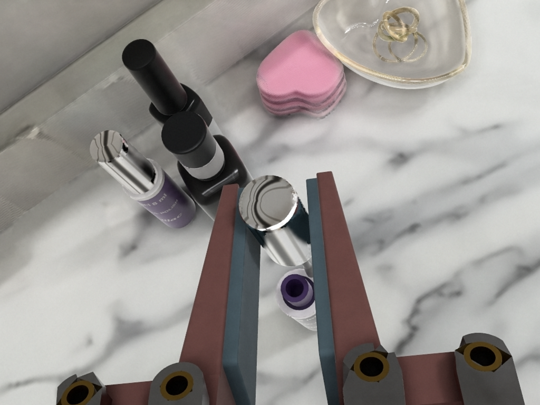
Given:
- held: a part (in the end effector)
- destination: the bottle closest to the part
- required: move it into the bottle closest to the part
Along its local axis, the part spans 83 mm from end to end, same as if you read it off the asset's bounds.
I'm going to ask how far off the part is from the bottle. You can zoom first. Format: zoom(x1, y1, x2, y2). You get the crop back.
zoom(260, 210, 370, 320)
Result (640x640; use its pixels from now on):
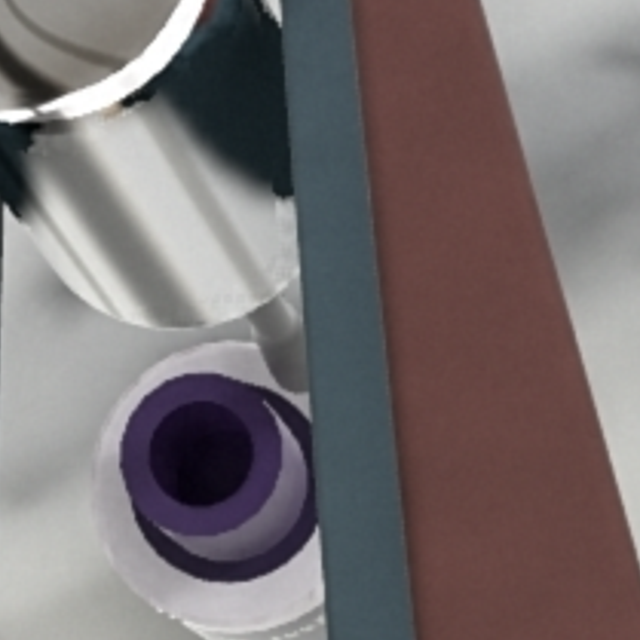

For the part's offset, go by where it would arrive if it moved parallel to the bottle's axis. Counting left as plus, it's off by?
-7 mm

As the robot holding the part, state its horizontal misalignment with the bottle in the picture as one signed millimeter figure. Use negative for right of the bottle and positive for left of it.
-7 mm

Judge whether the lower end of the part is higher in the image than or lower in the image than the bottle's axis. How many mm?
Higher, 5 mm

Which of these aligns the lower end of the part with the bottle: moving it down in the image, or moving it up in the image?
Down

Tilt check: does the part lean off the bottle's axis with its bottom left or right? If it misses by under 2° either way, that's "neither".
neither

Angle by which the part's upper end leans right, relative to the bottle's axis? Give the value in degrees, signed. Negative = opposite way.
-1
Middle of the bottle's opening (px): (201, 454)
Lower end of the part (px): (300, 364)
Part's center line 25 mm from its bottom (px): (244, 276)
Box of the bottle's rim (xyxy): [148, 401, 253, 507]
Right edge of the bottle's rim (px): (254, 452)
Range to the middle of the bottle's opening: 22.0 cm
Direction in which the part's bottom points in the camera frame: [0.20, 0.32, 0.93]
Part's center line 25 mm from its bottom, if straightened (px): (250, 277)
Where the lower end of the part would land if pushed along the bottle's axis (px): (310, 382)
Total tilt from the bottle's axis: 1°
